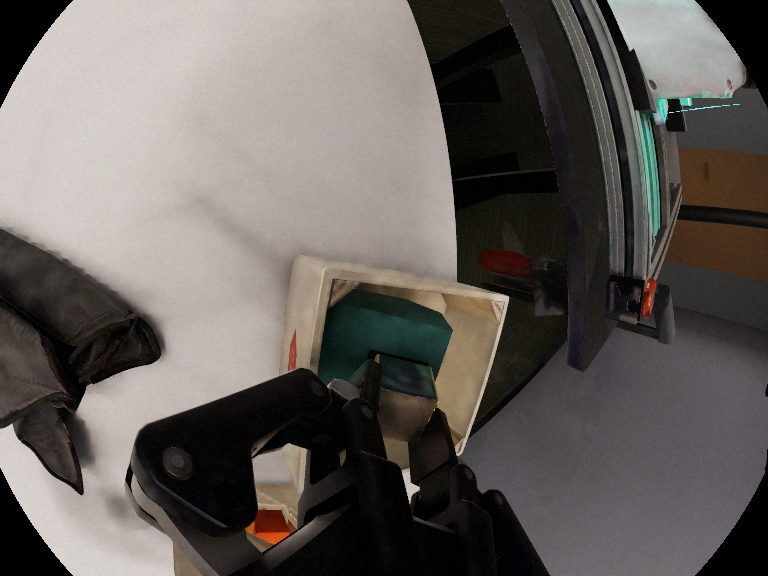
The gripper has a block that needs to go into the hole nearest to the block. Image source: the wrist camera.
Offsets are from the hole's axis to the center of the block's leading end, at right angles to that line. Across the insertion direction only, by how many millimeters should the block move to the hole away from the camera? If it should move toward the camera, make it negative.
+2.2 mm
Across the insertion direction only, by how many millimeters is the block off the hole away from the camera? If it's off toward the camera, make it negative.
-2.2 mm
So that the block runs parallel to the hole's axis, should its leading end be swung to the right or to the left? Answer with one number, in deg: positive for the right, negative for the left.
-0.6
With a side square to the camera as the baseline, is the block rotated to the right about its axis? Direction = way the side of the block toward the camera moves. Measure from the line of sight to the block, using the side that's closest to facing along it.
Yes
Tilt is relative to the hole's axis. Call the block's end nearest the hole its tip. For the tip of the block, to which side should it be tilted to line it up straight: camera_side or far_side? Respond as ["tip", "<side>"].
["tip", "far_side"]
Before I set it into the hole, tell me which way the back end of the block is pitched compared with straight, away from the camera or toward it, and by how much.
Away from the camera by 7.4°
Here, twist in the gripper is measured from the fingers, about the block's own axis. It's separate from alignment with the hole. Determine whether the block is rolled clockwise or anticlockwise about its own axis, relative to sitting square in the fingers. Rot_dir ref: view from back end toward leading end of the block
Anticlockwise
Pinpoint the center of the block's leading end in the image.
(395, 382)
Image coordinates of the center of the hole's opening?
(391, 382)
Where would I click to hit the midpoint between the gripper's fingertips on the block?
(396, 397)
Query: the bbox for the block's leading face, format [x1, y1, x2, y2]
[361, 352, 431, 408]
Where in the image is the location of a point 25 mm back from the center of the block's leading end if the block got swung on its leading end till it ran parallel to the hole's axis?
(397, 408)
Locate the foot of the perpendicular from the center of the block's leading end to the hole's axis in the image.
(391, 386)
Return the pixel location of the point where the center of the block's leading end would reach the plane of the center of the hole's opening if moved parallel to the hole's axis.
(395, 378)
